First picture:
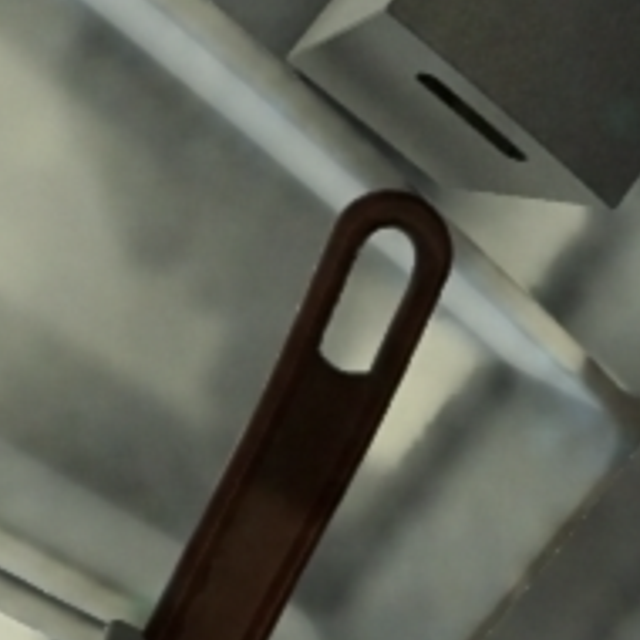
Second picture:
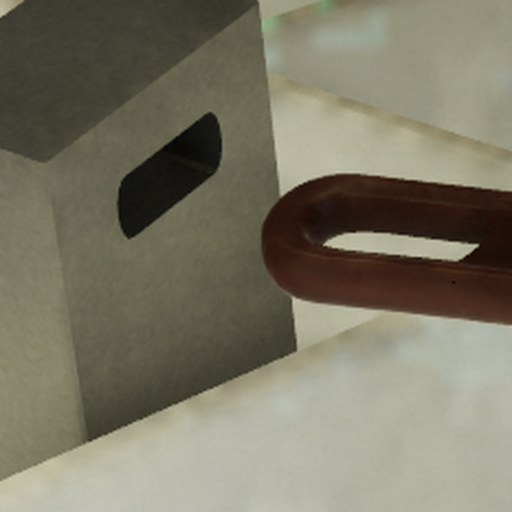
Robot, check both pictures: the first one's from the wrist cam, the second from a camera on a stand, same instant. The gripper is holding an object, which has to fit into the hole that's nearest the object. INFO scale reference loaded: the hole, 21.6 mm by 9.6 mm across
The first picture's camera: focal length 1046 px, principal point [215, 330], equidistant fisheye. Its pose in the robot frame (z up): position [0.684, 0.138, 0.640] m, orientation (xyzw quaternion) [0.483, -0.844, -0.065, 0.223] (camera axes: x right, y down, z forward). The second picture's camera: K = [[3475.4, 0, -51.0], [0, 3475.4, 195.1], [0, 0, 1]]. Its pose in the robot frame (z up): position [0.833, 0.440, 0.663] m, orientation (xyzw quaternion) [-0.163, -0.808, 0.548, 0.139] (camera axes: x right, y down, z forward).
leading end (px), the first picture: [416, 194]
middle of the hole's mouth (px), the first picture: [471, 117]
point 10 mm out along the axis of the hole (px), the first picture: [433, 168]
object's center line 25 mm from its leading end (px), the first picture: [349, 339]
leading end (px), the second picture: [268, 229]
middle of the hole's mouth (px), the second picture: [170, 175]
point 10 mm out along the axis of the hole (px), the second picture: [231, 196]
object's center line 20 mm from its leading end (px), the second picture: [411, 248]
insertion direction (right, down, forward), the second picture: [-0.74, -0.27, 0.61]
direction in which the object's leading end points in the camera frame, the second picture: [-0.85, -0.11, 0.51]
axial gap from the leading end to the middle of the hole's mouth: 14.2 mm
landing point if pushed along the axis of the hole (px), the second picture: [181, 198]
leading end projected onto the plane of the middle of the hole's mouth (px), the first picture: [469, 124]
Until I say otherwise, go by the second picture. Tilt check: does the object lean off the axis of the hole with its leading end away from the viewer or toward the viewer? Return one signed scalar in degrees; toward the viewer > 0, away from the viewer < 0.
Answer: 7
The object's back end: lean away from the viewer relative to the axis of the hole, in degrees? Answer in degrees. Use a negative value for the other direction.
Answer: 7
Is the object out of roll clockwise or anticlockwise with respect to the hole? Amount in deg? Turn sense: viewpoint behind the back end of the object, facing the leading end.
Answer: anticlockwise, 5 deg
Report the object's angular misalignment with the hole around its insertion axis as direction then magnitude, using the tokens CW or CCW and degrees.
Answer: CCW 5
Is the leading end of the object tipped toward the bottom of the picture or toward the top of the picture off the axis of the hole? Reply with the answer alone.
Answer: down
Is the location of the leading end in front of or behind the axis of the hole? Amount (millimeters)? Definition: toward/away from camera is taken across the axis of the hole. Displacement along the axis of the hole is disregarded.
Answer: behind, 4.2 mm
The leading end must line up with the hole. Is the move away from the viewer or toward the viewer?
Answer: toward
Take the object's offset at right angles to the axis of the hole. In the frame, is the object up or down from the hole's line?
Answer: It's down from the line in the frame.
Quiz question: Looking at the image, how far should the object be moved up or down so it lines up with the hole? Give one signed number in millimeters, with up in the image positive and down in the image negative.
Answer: +2.4 mm
